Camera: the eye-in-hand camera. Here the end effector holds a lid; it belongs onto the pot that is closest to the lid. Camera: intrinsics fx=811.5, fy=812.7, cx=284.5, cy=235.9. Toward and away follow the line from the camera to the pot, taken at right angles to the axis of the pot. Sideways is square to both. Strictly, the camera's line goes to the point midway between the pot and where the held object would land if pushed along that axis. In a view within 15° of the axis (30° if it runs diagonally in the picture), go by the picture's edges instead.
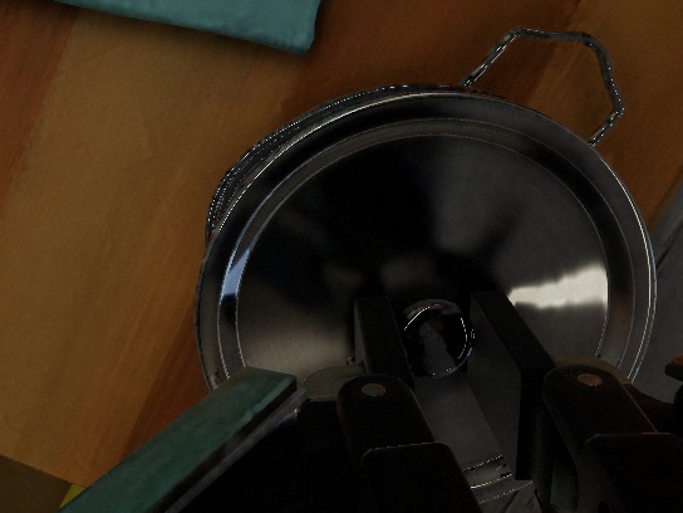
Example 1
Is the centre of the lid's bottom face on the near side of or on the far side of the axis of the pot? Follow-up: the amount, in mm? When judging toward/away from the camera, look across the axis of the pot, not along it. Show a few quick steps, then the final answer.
Leading end at [422, 317], pot at [407, 277]
Gap along the axis ≈ 26.9 mm
Pushed straight on, it lands at [402, 277]
Its miss has a component of 2.4 px to the near side
Scale that way ≈ 3.77 px/mm
Offset = 2.4 / 3.77 = 0.6 mm
=> 0.6 mm to the near side

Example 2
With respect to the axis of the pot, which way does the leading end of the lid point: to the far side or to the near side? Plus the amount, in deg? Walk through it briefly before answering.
Leading end at [422, 317]
10 mm back along its center line: [432, 338]
If it were straight, that would be at [432, 334]
The difference has a component of 3.0 px to the far side
At about 4.47 px/mm, that's 3.0 / 4.47 = 0.7 mm
Its rear end leans asin(0.7 / 10) = 4° that way, so its leading end points to the near side
=> 4° to the near side

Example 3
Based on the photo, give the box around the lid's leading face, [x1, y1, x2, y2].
[227, 124, 617, 480]

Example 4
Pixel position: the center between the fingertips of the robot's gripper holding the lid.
[426, 332]

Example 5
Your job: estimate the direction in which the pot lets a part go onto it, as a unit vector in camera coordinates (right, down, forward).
[-0.02, -0.27, 0.96]

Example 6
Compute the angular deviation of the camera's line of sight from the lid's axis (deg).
28

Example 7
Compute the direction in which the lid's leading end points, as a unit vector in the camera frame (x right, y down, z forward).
[-0.03, -0.34, 0.94]

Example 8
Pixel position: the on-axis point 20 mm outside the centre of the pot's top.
[422, 306]
